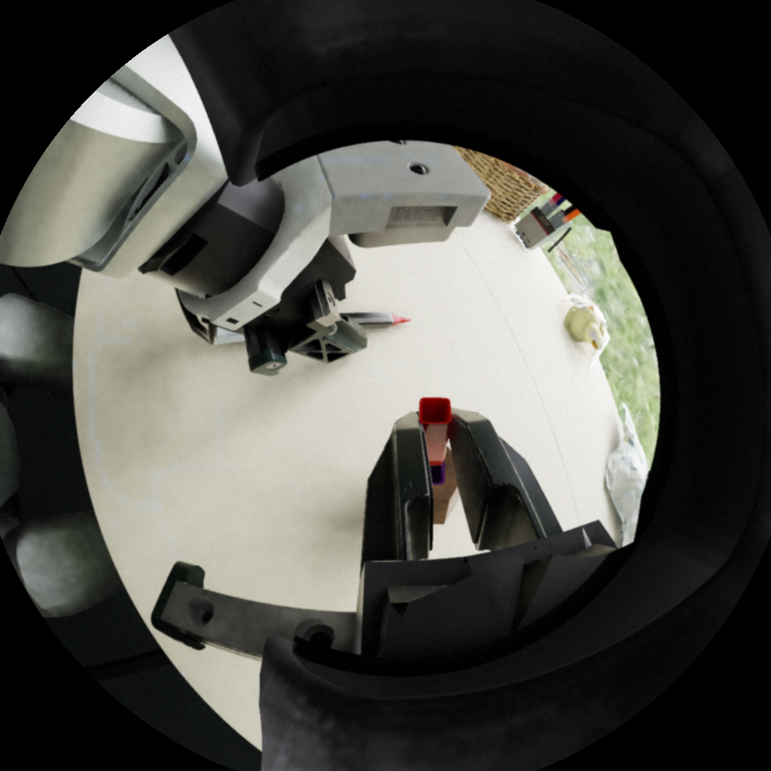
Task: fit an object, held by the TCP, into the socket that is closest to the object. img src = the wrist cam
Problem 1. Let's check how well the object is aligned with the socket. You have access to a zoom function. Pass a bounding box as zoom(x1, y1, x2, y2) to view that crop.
zoom(360, 390, 510, 540)
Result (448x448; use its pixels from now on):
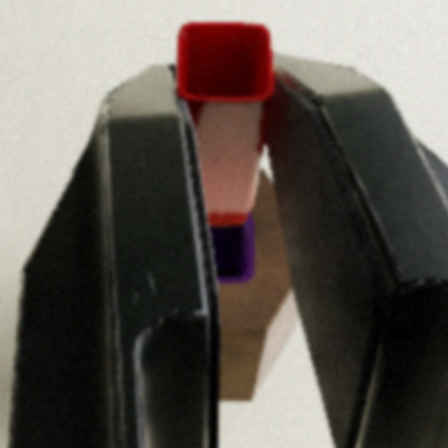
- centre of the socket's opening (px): (210, 244)
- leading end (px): (213, 197)
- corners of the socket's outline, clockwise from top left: (173, 211), (247, 211), (248, 277), (170, 277)
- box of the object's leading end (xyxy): [177, 165, 247, 229]
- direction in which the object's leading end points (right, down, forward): [0.10, 0.64, 0.76]
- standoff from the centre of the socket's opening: 18 mm
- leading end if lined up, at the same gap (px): (212, 186)
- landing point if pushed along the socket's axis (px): (210, 253)
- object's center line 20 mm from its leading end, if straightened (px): (215, 115)

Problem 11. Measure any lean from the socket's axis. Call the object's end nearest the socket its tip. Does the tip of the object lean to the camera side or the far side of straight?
It leans to the far side, by 6°.

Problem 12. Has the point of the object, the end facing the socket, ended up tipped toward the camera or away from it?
Away from it

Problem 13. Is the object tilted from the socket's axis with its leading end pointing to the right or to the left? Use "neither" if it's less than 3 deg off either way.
neither

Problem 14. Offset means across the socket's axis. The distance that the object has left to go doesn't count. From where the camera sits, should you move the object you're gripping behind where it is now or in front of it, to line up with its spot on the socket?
Behind

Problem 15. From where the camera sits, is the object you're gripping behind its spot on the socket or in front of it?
In front
